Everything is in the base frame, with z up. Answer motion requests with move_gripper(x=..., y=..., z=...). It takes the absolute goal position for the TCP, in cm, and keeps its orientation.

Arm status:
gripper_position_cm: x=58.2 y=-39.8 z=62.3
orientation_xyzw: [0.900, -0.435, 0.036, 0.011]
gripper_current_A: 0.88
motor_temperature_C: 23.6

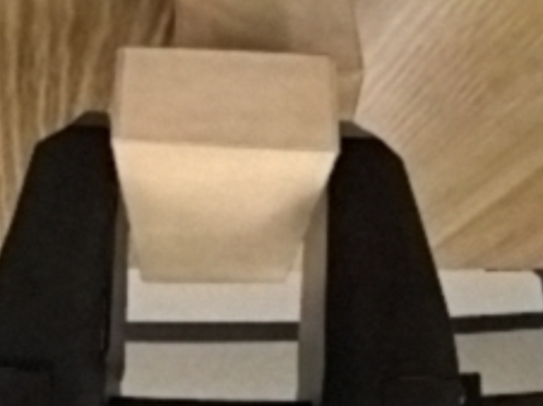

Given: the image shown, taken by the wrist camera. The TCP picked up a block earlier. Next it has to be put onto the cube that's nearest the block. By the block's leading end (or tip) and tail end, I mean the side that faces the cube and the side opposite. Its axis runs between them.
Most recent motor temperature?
23.6 C
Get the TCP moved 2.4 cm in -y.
move_gripper(x=58.2, y=-42.2, z=62.3)
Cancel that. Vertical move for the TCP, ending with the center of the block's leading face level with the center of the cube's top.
move_gripper(x=58.2, y=-39.8, z=61.8)
